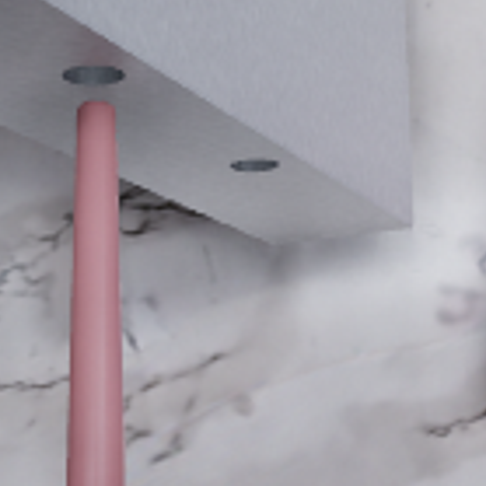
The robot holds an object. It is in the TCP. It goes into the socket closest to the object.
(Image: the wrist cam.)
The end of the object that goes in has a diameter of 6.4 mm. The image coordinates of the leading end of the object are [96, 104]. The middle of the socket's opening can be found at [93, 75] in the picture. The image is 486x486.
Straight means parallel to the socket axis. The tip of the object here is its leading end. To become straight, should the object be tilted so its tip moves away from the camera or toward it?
It should be tilted so its tip moves toward the camera.

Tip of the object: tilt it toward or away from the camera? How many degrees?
Toward, 5°

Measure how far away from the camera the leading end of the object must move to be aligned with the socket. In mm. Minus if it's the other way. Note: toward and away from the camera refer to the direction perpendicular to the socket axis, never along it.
-6

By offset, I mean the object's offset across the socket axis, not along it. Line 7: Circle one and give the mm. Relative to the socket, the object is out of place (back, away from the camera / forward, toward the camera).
Back, away from the camera, 6 mm
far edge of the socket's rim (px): [93, 85]
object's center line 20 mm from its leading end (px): [96, 268]
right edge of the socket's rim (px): [125, 75]
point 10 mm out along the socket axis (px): [95, 161]
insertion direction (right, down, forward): [-0.03, -0.99, 0.10]
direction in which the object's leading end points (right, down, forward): [-0.01, -0.98, 0.18]
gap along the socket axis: 1 mm
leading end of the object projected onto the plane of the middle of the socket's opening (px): [96, 92]
